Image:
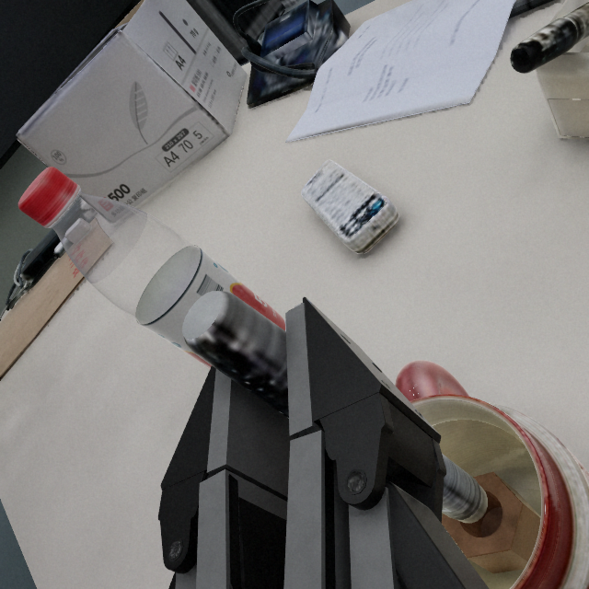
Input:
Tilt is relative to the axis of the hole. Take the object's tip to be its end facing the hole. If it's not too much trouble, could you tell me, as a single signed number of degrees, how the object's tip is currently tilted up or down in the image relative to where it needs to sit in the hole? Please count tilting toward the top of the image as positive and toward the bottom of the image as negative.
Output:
+2°
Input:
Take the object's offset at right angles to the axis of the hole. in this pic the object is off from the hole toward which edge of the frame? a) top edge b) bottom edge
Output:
b
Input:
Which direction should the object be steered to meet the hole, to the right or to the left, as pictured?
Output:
It should be steered to the left.
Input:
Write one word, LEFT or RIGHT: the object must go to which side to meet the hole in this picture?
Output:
LEFT
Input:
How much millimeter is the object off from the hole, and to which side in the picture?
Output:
5.4 mm to the right
